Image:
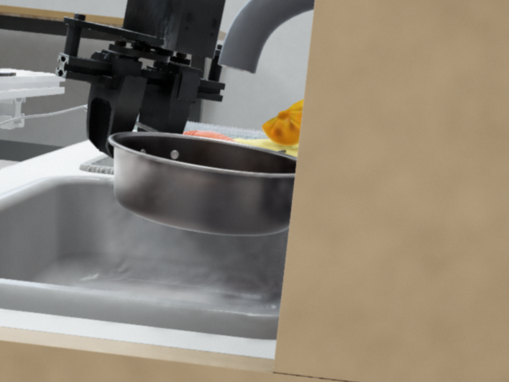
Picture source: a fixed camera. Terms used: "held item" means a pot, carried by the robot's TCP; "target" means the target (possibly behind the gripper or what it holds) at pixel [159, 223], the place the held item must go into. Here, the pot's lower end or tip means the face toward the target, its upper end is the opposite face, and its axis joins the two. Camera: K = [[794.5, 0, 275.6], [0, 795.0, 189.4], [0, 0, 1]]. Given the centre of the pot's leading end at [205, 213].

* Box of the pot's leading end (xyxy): [118, 192, 289, 238]
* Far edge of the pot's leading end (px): [204, 195]
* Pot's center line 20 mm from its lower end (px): [211, 172]
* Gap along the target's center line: 7.6 mm
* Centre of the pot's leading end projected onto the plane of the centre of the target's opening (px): [203, 229]
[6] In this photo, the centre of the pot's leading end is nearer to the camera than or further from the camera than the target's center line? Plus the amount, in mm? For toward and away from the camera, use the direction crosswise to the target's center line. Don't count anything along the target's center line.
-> Hard to tell from this view: probably between 11.0 mm nearer and 1.0 mm nearer. I'd look again from closer, or from another side.
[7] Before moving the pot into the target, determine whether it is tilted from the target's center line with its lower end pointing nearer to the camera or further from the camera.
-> Further
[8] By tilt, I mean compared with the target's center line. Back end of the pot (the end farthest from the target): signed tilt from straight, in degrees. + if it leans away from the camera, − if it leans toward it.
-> -2°
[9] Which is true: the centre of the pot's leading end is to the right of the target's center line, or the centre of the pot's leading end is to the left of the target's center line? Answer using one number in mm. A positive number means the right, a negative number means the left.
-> 21.1
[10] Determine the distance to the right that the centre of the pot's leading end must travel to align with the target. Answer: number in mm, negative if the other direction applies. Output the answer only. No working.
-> -21.1
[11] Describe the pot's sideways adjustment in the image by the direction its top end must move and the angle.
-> Left, 3°
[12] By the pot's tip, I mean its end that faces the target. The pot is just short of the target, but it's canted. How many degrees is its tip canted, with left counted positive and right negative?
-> +3°
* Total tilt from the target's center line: 3°
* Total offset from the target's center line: 21.6 mm
